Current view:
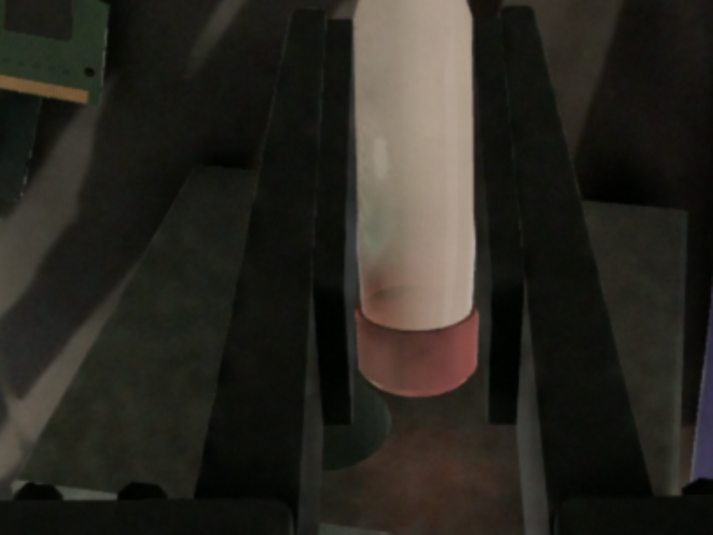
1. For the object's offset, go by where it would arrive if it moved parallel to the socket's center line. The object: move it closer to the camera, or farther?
Farther
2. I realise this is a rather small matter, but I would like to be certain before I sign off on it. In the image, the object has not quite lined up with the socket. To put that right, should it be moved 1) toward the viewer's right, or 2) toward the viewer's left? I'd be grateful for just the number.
2
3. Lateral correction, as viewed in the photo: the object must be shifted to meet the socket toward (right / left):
Left
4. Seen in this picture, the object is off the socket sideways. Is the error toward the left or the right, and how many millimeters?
Toward the right, 12.0 mm
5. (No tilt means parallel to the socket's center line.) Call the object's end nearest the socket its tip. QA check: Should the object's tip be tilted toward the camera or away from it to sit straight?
The tip should be tilted 15° away from the camera.
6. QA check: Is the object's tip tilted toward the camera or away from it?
The tip is tilted 15° toward the camera.
